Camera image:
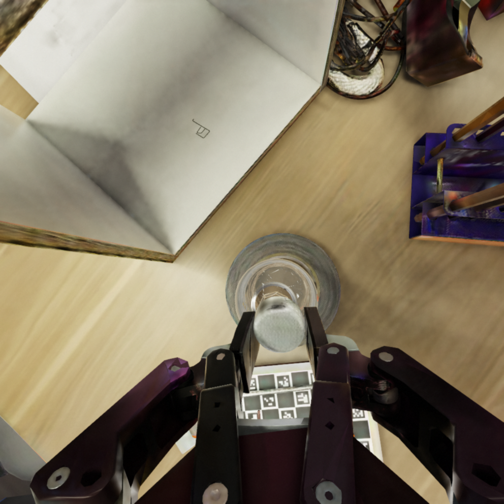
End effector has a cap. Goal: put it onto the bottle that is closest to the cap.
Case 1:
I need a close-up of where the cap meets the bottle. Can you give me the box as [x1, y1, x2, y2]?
[220, 270, 320, 370]
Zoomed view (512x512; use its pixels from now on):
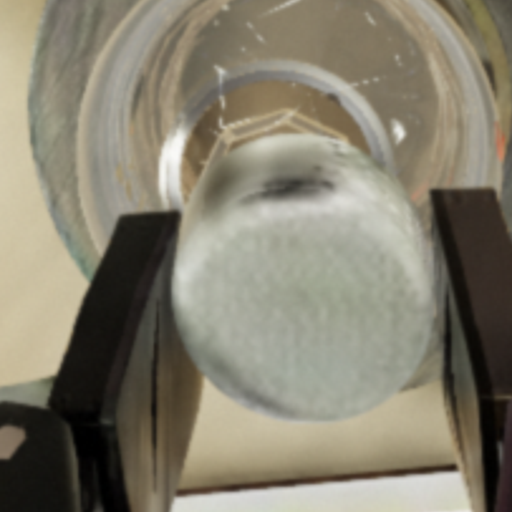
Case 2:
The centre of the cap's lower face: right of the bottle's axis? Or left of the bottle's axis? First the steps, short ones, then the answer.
Leading end at (302, 251), bottle at (281, 201)
Gap along the axis ≈ 24.2 mm
Pushed straight on, it lands at (306, 222)
Its miss has a component of 24.2 px right
Scale that way ≈ 8.4 px/mm
Offset = 24.2 / 8.4 = 2.9 mm
So: right
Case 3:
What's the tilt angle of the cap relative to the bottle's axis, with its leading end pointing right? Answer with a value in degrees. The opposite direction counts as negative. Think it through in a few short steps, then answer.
Leading end at (302, 251)
10 mm back along its center line: (299, 300)
If it were straight, that would be at (301, 265)
The difference has a component of 2.3 px left
At about 10.3 px/mm, that's 2.3 / 10.3 = 0.2 mm
Its back end leans asin(0.2 / 10) = 1° that way, so its leading end points right
So: 1
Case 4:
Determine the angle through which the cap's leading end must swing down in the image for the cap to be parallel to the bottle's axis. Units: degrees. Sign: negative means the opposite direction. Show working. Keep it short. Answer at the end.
Leading end at (302, 251)
10 mm back along its center line: (299, 300)
If it were straight, that would be at (301, 265)
The difference has a component of 35.8 px down in the image
At about 10.42 px/mm, that's 35.8 / 10.42 = 3.4 mm
Its back end leans asin(3.4 / 10) = 20° that way, so its leading end points up in the image
So: 20
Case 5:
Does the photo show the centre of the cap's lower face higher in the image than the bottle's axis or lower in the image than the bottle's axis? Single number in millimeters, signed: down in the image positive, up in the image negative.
2.5
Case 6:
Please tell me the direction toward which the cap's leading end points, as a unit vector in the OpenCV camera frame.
[0.12, -0.27, 0.96]
